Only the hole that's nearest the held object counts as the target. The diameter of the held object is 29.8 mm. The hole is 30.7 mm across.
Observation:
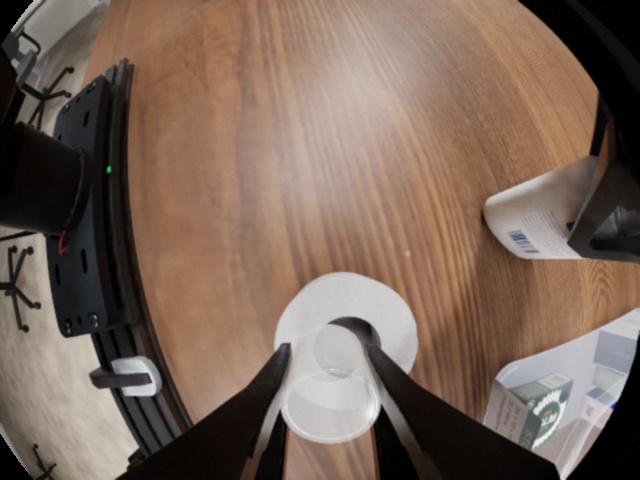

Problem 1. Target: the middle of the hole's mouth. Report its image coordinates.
(347, 348)

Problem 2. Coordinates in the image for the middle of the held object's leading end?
(328, 355)

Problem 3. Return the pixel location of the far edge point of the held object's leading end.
(332, 383)

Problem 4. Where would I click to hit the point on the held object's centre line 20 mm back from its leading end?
(329, 376)

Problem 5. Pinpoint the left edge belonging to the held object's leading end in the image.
(295, 359)

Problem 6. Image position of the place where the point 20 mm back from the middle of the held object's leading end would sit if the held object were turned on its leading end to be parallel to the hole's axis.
(329, 374)

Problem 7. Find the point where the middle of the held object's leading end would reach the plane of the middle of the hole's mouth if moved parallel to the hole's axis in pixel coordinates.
(328, 352)

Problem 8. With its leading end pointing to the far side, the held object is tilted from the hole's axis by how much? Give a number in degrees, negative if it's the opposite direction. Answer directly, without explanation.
-3

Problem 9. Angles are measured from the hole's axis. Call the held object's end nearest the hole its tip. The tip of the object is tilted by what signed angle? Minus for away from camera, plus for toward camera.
+3°

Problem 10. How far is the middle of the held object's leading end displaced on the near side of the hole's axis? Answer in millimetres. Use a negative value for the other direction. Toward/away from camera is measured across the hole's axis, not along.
-0.5

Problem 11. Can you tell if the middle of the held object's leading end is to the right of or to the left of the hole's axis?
left

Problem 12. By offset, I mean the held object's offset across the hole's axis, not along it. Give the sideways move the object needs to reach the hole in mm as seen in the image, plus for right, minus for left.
+8.8 mm
